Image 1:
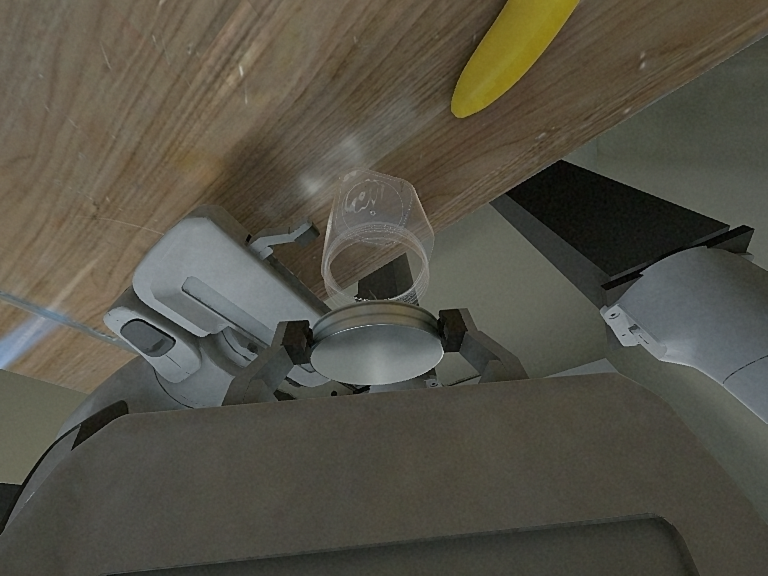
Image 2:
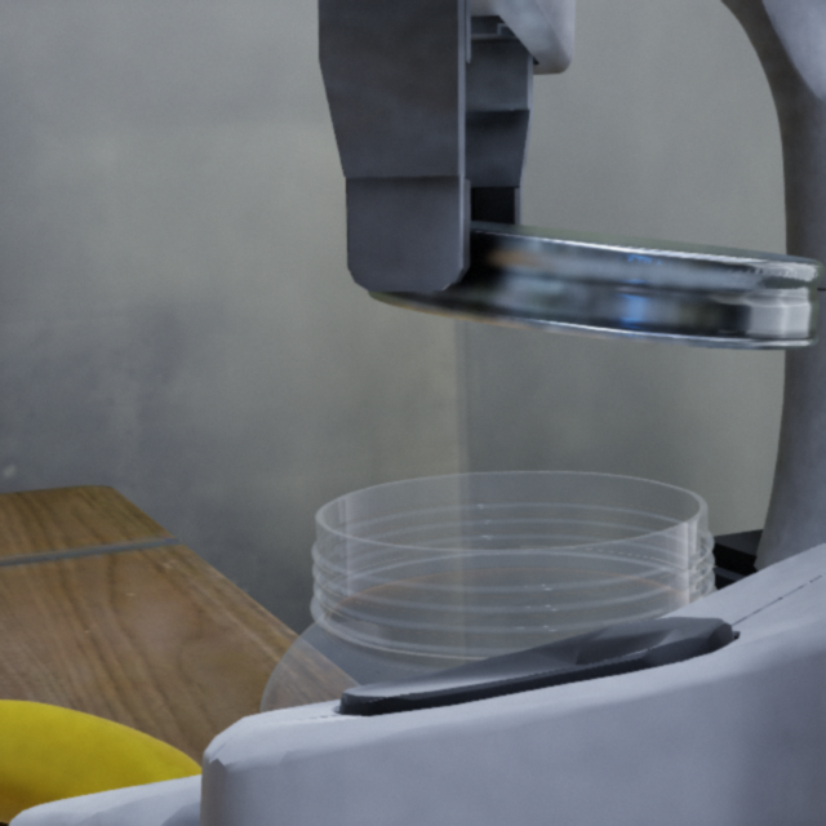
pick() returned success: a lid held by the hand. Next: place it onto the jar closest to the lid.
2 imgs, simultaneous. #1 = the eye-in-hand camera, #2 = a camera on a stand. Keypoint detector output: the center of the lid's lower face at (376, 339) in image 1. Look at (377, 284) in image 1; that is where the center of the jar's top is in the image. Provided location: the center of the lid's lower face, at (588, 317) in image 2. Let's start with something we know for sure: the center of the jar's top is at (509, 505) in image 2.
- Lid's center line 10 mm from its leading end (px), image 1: (377, 353)
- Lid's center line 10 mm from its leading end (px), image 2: (595, 264)
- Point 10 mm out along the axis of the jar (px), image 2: (508, 455)
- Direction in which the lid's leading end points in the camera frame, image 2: [-0.10, 0.98, 0.16]
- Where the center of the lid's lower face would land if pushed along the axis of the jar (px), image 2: (593, 508)
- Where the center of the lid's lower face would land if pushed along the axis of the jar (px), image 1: (374, 300)
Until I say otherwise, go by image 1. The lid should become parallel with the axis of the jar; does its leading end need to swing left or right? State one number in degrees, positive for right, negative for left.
0
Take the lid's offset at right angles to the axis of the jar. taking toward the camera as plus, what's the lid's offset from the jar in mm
-16 mm
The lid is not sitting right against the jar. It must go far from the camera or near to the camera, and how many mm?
Near to the camera, by 16 mm.
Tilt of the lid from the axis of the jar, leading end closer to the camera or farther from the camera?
Closer
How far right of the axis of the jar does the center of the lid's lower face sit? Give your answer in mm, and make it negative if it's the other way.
-3
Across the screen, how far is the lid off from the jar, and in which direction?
3 mm to the left
